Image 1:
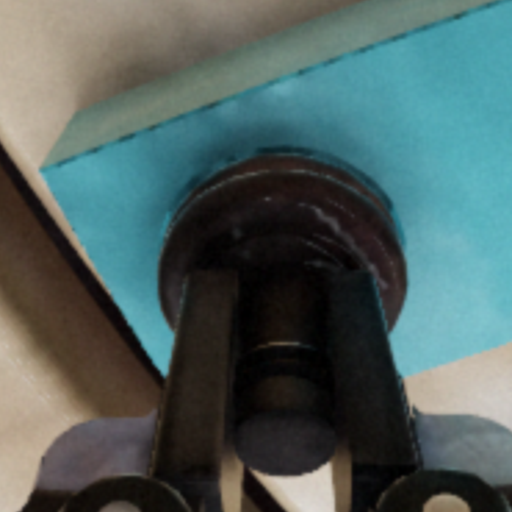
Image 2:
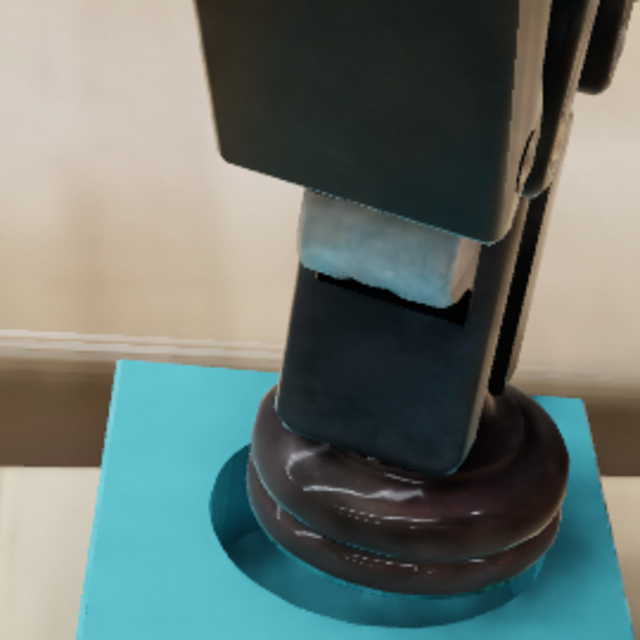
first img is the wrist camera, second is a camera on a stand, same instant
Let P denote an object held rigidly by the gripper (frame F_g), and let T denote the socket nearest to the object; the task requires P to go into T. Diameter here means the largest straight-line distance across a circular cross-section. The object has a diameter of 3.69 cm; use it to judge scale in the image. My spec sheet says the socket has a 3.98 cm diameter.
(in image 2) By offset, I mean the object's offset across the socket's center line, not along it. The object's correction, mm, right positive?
-2 mm
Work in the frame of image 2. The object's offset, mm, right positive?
2 mm
